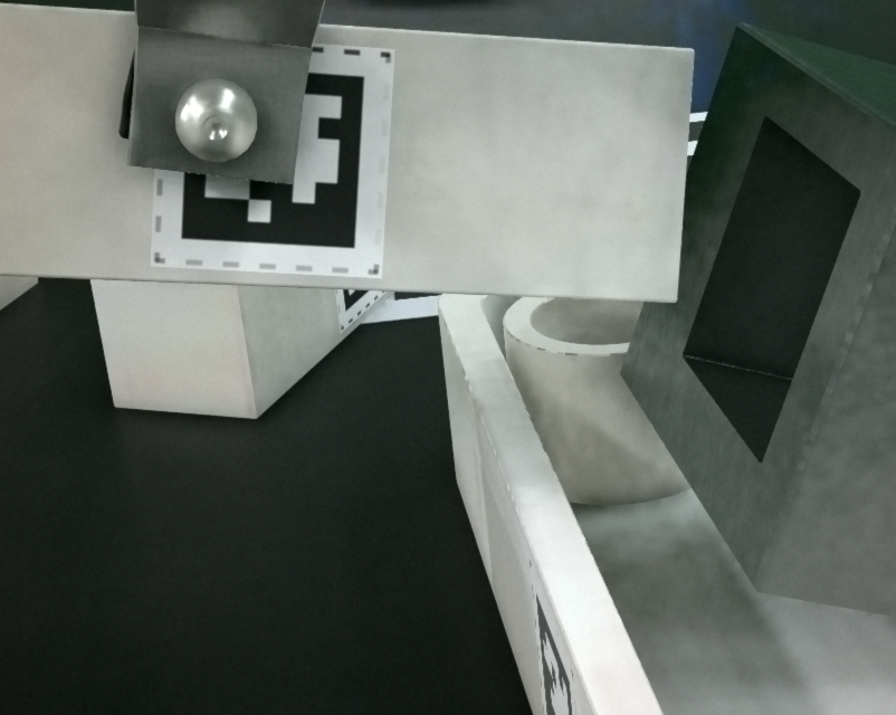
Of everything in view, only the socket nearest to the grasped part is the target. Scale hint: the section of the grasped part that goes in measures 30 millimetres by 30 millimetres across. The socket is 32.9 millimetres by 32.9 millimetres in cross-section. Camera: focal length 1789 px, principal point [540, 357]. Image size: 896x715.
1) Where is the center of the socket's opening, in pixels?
[763, 281]
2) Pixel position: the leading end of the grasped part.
[656, 171]
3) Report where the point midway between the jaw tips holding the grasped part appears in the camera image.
[215, 132]
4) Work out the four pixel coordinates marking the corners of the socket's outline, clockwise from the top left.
[765, 114], [861, 191], [761, 464], [681, 356]
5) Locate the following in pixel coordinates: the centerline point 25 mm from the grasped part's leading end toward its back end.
[460, 160]
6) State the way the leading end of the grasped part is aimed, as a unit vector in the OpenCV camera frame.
[0.98, 0.03, 0.17]
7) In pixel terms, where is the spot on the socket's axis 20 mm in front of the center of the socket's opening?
[606, 244]
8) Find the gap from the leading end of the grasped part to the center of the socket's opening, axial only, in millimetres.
10
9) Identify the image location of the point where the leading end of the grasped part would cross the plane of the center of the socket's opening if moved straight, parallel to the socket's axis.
[725, 188]
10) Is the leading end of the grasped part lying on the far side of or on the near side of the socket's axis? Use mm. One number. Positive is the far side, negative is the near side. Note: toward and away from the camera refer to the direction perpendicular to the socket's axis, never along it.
19
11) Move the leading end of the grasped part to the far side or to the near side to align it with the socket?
near side
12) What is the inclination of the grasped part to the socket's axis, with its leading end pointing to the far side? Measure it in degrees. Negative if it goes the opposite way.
-6
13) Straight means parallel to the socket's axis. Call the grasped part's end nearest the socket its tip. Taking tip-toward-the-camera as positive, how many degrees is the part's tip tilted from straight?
6 degrees
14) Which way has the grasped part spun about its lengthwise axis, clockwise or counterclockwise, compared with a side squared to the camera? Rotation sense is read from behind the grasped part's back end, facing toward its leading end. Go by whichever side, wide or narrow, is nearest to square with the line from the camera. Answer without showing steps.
clockwise
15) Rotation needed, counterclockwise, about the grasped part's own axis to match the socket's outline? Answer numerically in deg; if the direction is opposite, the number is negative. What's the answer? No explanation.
-13
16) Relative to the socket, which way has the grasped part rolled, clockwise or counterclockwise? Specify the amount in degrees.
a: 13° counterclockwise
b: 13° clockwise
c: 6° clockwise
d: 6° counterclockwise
a
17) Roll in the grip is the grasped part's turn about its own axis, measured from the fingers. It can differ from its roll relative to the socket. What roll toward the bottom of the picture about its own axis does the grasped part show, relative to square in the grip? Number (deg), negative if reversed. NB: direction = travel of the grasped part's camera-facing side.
-13
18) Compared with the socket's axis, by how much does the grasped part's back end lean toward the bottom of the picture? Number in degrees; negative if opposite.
11
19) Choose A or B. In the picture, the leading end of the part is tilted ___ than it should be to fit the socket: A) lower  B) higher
B
